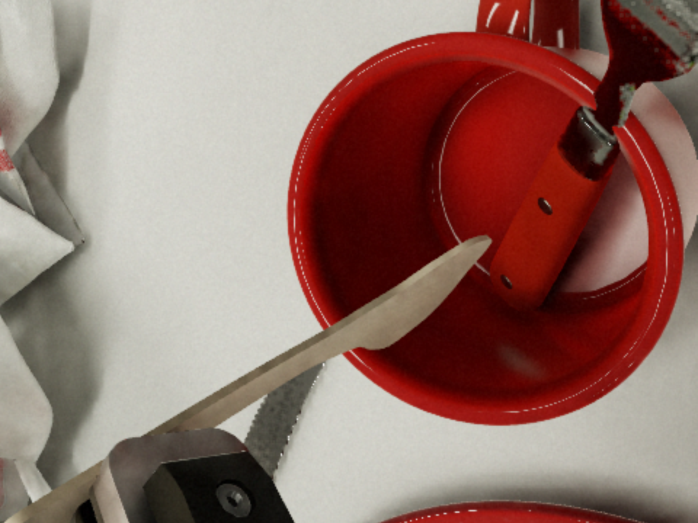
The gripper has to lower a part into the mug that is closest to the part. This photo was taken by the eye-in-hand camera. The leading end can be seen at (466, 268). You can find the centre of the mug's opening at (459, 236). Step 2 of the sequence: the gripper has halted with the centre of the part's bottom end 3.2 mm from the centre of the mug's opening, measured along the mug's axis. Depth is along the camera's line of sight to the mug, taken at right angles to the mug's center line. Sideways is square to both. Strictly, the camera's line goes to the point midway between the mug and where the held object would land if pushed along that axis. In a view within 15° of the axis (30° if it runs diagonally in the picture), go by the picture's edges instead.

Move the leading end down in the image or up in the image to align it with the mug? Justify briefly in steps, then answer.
Leading end at (466, 268), mug at (459, 236)
Gap along the axis ≈ 3.2 mm
Pushed straight in, it lands at (471, 265)
Its miss has a component of 31.0 px down in the image
Scale that way ≈ 4.46 px/mm
Offset = 31.0 / 4.46 = 7.0 mm
Final answer: Up
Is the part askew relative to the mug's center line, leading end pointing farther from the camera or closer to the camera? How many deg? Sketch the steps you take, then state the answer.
If it were straight, the part would be seen about 24° from end-on
It's seen about 30° from end-on
Its rear end leans 30 - 24 = 6° farther from the camera, so its leading end points closer to the camera
Final answer: Closer, 6°
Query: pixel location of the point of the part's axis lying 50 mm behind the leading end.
(349, 337)
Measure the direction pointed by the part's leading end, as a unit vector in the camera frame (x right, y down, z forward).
[0.62, -0.18, 0.76]
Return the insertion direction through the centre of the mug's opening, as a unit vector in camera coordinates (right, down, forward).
[0.55, -0.14, 0.82]
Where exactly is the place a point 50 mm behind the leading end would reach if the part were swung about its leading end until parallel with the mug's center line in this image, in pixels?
(370, 329)
